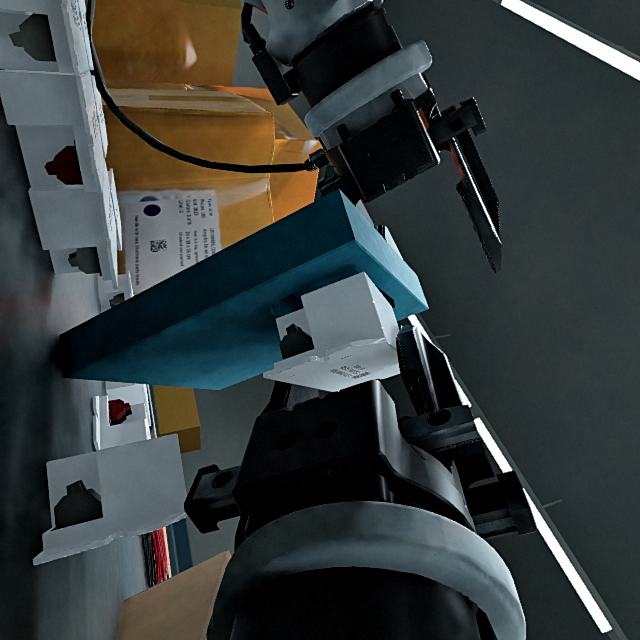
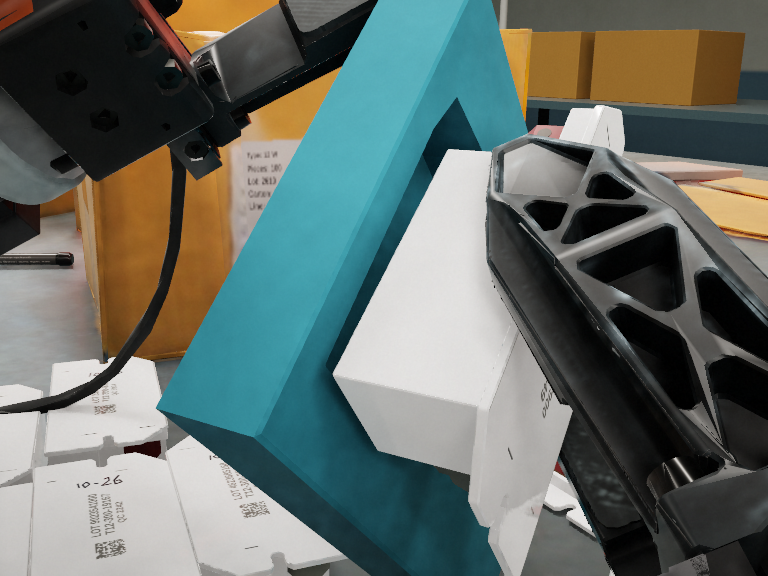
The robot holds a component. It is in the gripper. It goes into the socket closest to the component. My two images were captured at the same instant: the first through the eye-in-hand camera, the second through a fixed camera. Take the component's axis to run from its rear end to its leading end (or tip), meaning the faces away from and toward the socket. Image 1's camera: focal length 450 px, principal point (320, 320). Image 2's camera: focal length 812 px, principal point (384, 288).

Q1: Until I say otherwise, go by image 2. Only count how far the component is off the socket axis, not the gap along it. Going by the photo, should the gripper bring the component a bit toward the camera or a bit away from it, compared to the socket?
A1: A bit away from the camera, 4.2 mm.

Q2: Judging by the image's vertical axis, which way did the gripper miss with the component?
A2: Down

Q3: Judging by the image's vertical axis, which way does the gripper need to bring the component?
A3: Up

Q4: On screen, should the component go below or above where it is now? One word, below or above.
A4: above

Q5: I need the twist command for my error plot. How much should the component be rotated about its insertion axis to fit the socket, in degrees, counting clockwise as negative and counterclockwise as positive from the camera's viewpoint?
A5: 6°

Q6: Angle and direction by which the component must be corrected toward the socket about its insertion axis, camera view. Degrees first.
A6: 6° counterclockwise

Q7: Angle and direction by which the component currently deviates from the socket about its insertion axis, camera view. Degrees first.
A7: 6° clockwise
